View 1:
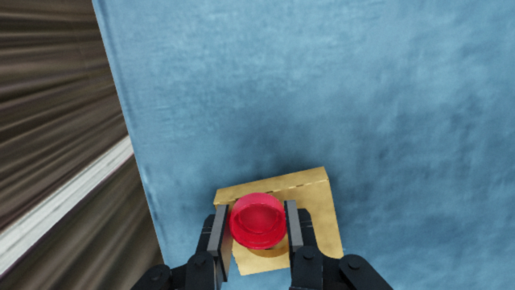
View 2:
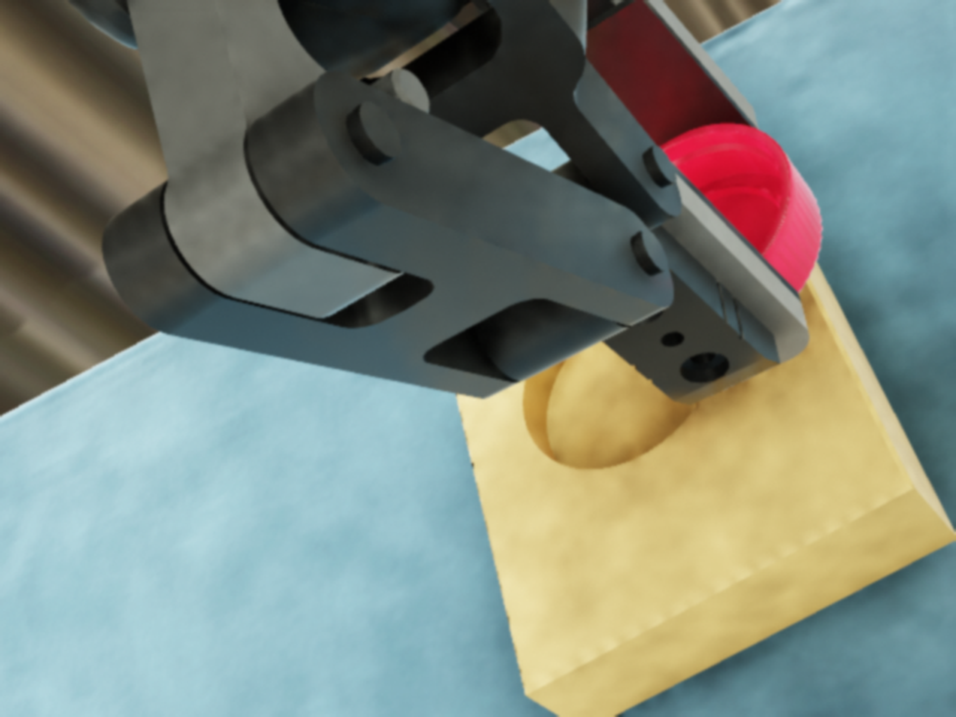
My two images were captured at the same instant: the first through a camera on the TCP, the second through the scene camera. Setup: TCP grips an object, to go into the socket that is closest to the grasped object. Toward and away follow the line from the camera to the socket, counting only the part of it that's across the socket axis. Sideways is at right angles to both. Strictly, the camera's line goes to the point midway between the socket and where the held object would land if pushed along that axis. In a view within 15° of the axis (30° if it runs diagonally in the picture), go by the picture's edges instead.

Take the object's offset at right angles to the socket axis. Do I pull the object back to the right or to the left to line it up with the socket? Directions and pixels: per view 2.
left

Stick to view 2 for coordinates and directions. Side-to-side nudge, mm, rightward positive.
-23.5 mm
